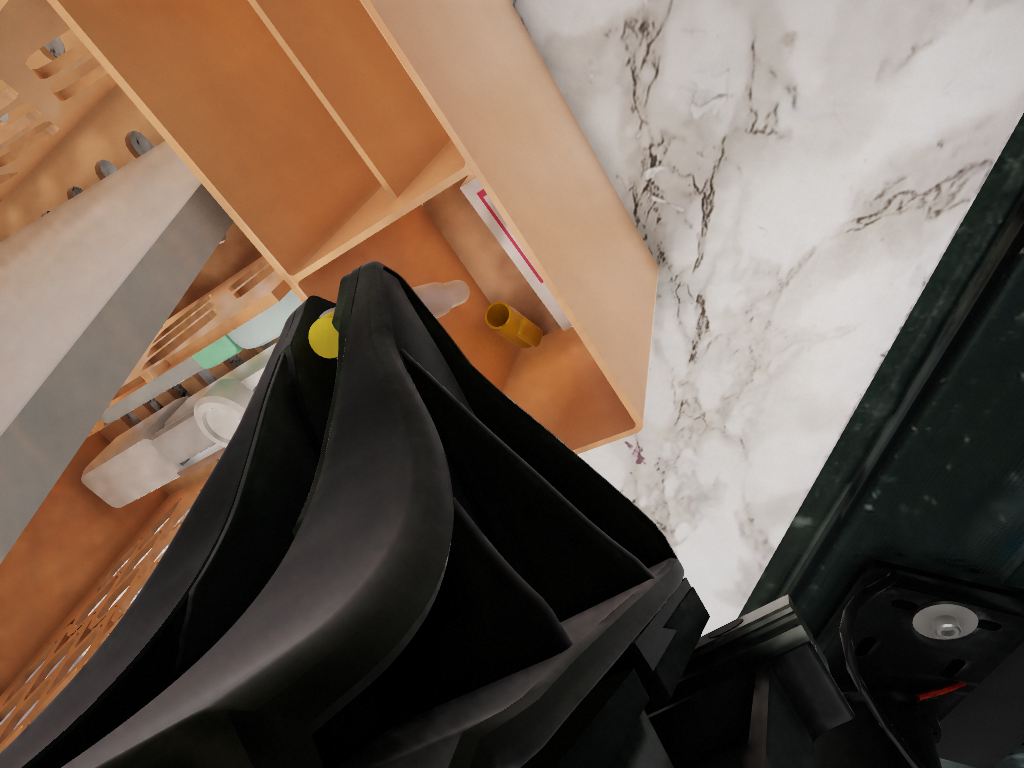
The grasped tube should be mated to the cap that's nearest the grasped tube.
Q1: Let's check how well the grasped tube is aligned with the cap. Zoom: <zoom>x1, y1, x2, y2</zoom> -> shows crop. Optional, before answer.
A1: <zoom>380, 220, 520, 360</zoom>
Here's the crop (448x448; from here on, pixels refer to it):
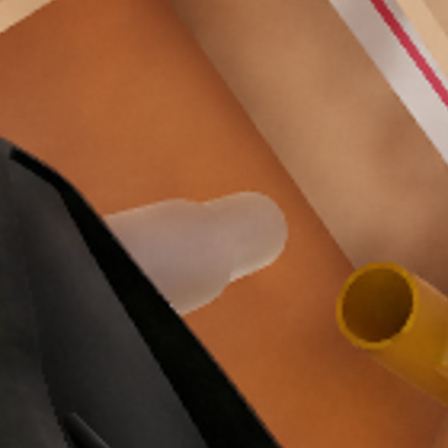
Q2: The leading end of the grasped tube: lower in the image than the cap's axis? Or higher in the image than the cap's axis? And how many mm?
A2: Higher, 1 mm
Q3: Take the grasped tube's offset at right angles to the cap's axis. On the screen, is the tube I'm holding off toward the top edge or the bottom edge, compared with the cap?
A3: top
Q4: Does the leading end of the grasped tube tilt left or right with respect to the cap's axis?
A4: Left
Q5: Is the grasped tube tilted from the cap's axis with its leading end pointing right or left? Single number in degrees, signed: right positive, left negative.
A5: -11
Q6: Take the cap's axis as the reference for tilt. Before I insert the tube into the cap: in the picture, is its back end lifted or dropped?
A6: Dropped
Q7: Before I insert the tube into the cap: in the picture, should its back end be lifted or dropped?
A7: Lifted
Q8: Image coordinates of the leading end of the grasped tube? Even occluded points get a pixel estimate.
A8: (249, 230)
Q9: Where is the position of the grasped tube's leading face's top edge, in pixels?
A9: (246, 191)
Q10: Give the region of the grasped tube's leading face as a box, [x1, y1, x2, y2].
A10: [211, 191, 287, 269]
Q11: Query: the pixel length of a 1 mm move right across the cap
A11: 8.6
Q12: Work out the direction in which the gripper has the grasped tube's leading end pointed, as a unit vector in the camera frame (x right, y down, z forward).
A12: [0.15, -0.21, 0.97]
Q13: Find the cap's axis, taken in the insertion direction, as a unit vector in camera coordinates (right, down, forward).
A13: [0.36, 0.18, 0.91]
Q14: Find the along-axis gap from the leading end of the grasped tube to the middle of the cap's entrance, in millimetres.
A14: 25 mm
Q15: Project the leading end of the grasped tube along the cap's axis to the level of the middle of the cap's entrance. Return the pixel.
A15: (350, 300)
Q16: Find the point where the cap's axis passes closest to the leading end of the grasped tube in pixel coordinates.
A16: (278, 235)
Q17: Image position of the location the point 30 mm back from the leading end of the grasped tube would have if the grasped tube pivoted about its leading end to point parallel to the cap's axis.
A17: (96, 124)
